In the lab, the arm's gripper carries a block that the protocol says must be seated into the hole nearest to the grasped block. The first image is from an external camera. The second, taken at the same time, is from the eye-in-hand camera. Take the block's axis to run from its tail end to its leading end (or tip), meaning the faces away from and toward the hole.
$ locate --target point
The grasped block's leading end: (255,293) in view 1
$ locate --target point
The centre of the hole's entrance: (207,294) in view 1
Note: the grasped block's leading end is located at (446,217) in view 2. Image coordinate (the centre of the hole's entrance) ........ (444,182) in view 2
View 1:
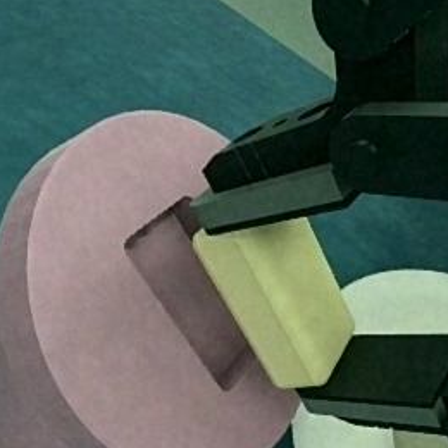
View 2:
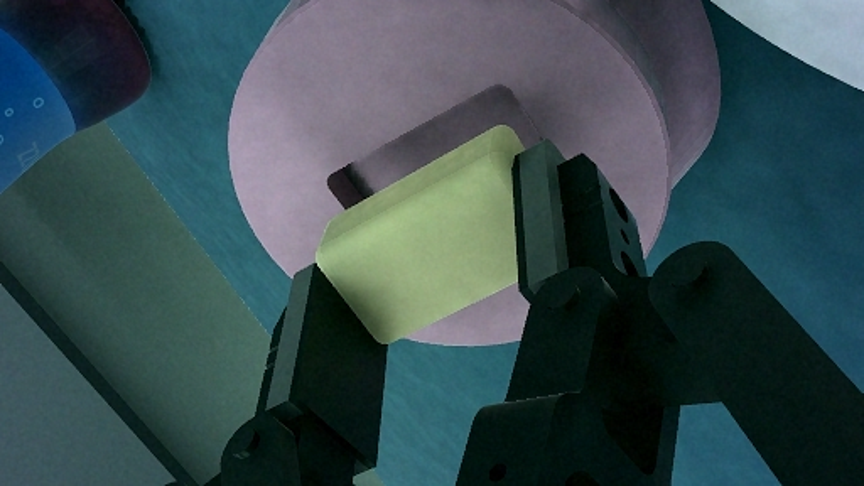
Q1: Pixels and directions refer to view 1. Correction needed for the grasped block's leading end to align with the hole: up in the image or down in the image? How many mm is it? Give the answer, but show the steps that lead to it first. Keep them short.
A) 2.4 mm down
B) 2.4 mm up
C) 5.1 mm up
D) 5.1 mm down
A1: Leading end at (255,293), hole at (207,294)
Gap along the axis ≈ 14.5 mm
Pushed straight in, it lands at (213,303)
Its miss has a component of 9.4 px down in the image
Scale that way ≈ 4.0 px/mm
Offset = 9.4 / 4.0 = 2.4 mm
Answer: B

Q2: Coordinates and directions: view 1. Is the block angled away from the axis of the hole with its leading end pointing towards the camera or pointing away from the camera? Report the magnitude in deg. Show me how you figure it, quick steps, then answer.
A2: Leading end at (255,293)
10 mm back along its center line: (290,287)
If it were straight, that would be at (288,286)
The difference has a component of 2.0 px away from the camera
At about 2.68 px/mm, that's 2.0 / 2.68 = 0.7 mm
Its tail end leans asin(0.7 / 10) = 4° that way, so its leading end points towards the camera
Answer: 4 degrees towards

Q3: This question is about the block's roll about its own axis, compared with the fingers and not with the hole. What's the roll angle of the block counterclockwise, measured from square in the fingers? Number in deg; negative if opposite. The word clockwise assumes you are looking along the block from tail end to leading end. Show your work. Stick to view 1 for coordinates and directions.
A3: Across its leading end, its midline runs from (211,214) to (293,362)
Square in the fingers, that would run from (211,214) to (293,362)
So it's rolled about 0°
Answer: 0

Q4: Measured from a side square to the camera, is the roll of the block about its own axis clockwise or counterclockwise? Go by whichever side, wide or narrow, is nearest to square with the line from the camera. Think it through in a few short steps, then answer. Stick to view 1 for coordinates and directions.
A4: Across its leading end, its midline runs from (211,214) to (293,362)
Square to the camera, that would run from (237,203) to (273,381)
So it's rolled about 28° counterclockwise
Answer: counterclockwise
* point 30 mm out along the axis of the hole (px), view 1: (302,272)
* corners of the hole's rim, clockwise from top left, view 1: (120,245), (188,189), (275,332), (227,398)
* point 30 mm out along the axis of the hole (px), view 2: (424,271)
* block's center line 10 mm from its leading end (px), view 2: (440,245)
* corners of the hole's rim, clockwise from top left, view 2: (318,180), (502,79), (575,183), (394,270)
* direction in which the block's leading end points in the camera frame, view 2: [0.12, -0.53, 0.84]
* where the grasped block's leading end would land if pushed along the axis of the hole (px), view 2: (454,177)

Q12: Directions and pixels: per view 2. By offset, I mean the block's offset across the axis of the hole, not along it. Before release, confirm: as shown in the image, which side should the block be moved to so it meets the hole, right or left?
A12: Left

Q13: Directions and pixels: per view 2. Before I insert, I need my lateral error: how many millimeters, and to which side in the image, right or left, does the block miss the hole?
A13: 1.9 mm, right
